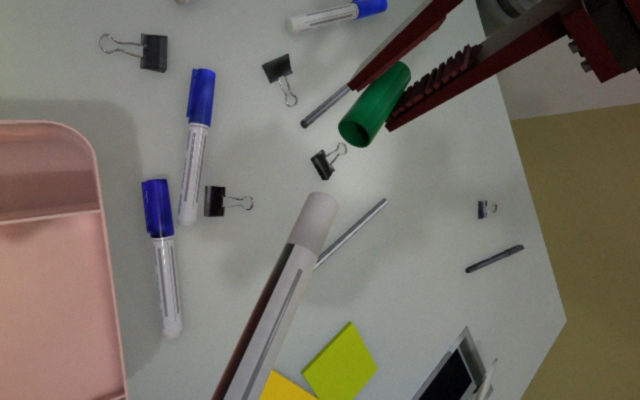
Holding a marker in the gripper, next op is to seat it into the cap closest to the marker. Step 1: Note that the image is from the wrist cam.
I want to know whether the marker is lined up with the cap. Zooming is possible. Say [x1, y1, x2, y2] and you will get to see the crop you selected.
[160, 90, 410, 340]
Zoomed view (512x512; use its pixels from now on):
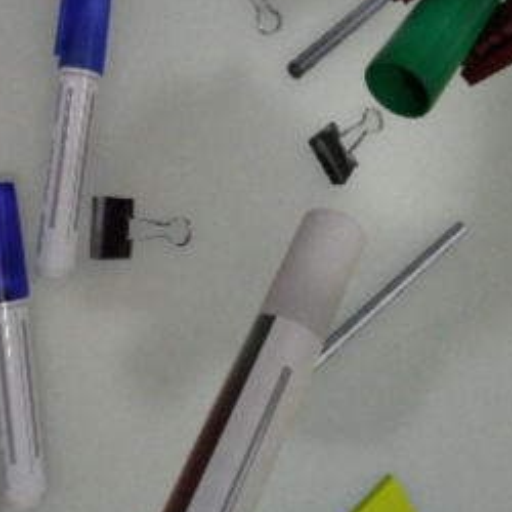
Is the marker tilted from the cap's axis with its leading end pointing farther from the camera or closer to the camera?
Farther
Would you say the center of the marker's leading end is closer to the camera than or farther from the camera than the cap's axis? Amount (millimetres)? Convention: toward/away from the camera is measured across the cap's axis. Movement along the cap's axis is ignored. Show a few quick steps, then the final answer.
Leading end at (335, 226), cap at (397, 90)
Gap along the axis ≈ 31.0 mm
Pushed straight in, it lands at (410, 118)
Its miss has a component of 16.0 px farther from the camera
Scale that way ≈ 2.84 px/mm
Offset = 16.0 / 2.84 = 5.6 mm
Answer: Farther, 5.6 mm
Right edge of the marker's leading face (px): (366, 242)
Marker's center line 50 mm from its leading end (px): (226, 470)
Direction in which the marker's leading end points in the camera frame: [0.37, -0.81, 0.47]
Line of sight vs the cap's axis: 53°
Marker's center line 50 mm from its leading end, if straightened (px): (183, 448)
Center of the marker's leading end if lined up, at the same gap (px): (319, 199)
